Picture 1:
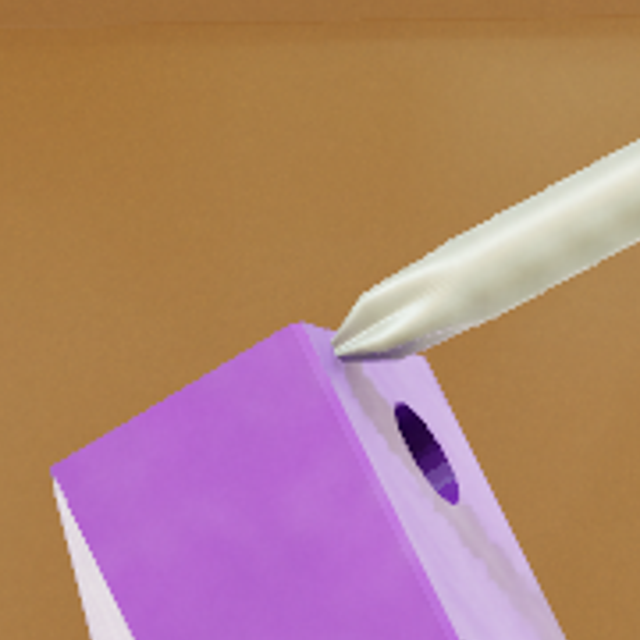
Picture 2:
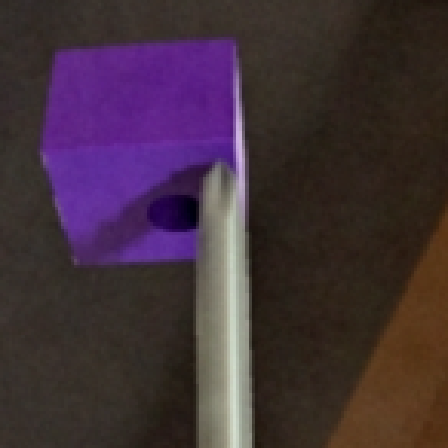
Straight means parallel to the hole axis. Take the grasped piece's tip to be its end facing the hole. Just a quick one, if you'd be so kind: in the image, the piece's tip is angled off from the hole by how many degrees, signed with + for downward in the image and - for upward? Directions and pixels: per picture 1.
-3°

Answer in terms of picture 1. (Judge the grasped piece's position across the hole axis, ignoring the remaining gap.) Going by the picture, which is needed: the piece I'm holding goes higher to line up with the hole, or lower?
lower

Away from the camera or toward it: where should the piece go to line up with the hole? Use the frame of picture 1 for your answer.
Away from it

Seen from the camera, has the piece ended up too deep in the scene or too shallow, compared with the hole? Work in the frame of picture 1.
Too shallow

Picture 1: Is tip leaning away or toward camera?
toward

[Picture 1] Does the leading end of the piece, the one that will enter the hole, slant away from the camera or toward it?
toward

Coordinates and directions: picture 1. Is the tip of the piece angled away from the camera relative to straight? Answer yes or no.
no
